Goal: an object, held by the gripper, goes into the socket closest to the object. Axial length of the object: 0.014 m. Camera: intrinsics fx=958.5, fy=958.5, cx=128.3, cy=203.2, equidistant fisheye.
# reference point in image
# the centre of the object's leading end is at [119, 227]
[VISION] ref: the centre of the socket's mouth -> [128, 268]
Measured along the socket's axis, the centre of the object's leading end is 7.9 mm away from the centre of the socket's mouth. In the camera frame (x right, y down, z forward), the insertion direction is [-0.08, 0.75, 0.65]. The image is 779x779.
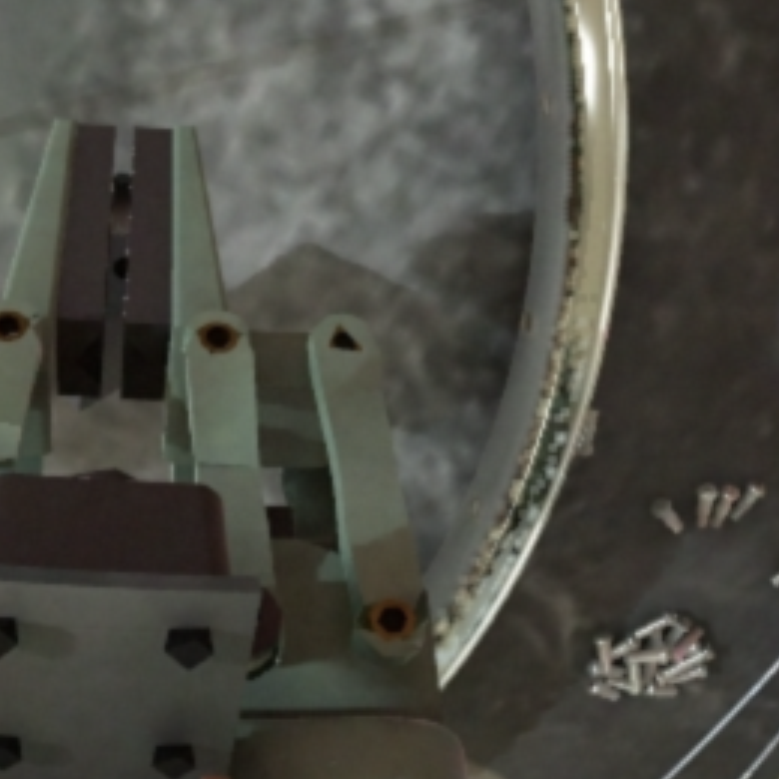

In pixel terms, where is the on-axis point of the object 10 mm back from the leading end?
[121, 191]
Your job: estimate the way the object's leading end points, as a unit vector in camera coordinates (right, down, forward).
[-0.05, 0.76, 0.65]
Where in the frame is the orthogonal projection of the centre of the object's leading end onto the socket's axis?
[131, 241]
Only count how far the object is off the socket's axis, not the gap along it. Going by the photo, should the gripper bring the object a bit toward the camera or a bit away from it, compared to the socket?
A bit toward the camera, 4.1 mm.
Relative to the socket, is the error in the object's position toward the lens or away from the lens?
Away from the lens
